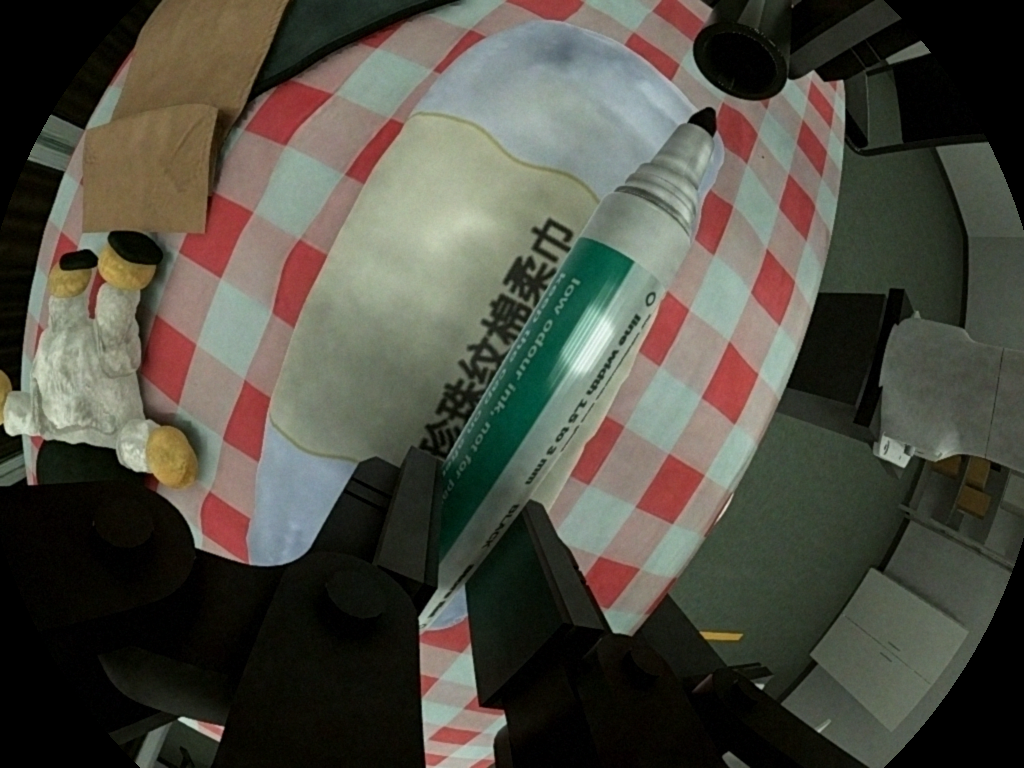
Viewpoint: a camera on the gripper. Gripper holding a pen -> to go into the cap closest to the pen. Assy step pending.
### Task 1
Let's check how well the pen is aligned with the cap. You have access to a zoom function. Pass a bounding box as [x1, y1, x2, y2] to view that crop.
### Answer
[610, 10, 840, 240]
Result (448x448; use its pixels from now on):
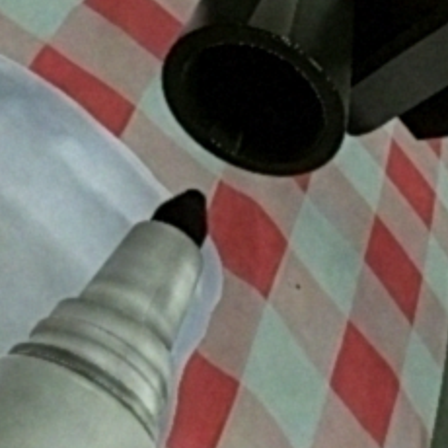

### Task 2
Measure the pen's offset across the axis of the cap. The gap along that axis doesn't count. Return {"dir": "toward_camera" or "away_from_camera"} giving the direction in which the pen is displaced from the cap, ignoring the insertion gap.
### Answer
{"dir": "away_from_camera"}

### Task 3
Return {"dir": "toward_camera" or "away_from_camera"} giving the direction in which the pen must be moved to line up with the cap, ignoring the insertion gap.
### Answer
{"dir": "toward_camera"}

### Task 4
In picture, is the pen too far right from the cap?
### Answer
No

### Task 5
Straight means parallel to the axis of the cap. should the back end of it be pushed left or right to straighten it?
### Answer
right

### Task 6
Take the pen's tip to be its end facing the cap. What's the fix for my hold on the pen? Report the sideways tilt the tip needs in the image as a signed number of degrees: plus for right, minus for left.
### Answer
-5°

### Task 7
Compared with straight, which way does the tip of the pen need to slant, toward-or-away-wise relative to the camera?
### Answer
Away from the camera

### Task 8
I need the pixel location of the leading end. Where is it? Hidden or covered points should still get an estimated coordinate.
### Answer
(197, 194)

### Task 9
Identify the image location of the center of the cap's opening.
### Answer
(251, 106)

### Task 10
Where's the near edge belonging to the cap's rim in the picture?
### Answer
(271, 53)

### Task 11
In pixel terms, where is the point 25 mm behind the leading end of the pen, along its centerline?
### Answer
(83, 394)

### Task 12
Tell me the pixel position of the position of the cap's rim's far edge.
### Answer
(233, 153)

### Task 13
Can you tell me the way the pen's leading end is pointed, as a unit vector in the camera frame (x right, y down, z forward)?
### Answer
[0.50, -0.83, -0.23]

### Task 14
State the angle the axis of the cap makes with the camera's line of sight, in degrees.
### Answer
34 degrees

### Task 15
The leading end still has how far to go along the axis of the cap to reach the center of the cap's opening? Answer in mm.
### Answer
4.4 mm

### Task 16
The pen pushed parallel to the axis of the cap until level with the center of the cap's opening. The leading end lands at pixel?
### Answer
(207, 168)
